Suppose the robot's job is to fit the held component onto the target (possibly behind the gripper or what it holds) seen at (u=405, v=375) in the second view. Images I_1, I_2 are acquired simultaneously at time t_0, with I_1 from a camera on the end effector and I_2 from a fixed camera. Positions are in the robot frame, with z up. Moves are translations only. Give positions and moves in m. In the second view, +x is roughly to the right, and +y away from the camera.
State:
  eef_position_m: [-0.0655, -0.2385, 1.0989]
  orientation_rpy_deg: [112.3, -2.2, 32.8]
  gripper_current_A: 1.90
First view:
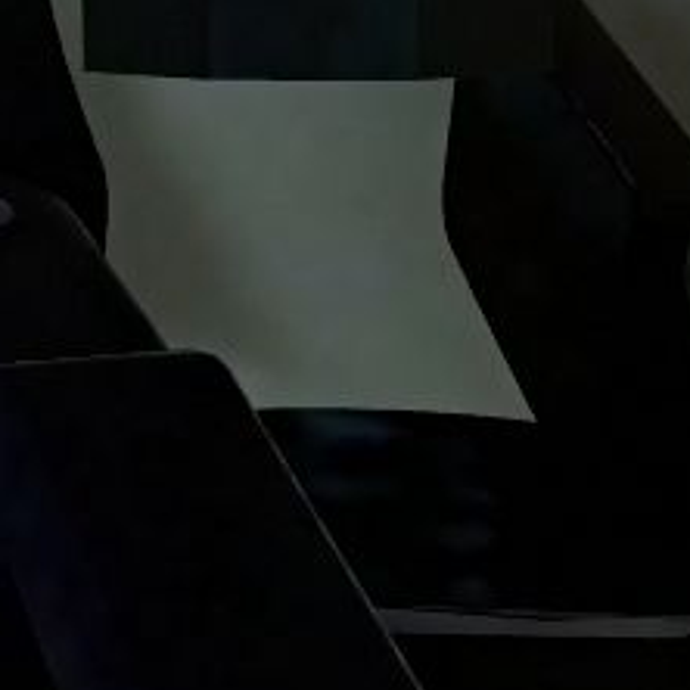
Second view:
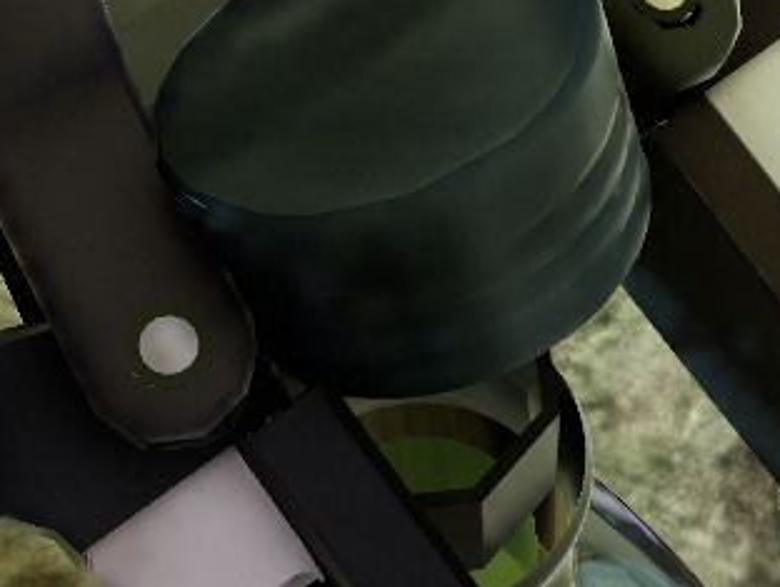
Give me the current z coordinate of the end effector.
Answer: 1.0989 m
